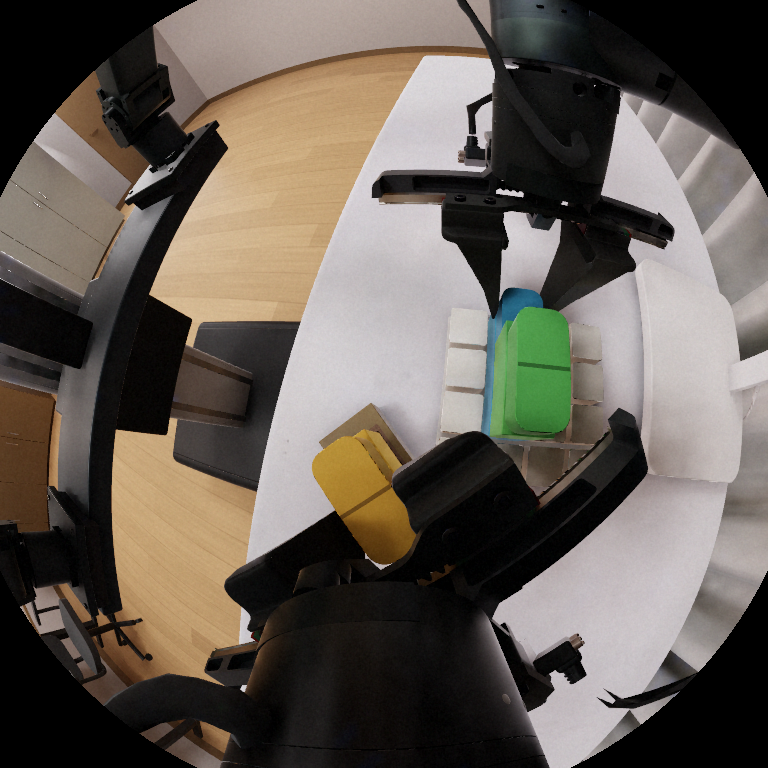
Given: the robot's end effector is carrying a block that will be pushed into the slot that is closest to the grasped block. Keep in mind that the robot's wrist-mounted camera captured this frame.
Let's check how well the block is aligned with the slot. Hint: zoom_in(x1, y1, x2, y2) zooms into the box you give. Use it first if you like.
zoom_in(280, 390, 470, 580)
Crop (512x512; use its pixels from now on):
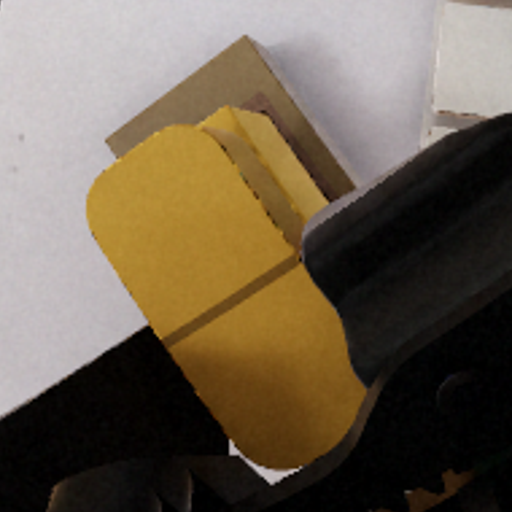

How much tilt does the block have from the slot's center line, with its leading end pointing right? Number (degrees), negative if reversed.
0.1

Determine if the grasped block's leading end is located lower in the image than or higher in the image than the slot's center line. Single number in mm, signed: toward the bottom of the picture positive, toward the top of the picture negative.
0.9

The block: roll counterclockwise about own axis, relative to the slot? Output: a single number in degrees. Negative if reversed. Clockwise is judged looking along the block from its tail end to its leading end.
-0.7
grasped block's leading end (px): (289,258)
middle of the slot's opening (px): (286,244)
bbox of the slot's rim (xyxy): [169, 108, 410, 375]
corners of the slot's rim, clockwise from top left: (169,178), (264,108), (410,308), (309,375)
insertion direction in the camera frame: [0.18, 0.20, 0.96]
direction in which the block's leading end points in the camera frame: [0.18, 0.21, 0.96]

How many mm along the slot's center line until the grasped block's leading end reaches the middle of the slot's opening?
Can't tell exactly from nearly end-on: about 15 to 36 mm. A side view would help.
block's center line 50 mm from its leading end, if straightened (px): (239,296)
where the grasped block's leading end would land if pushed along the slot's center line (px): (302,248)
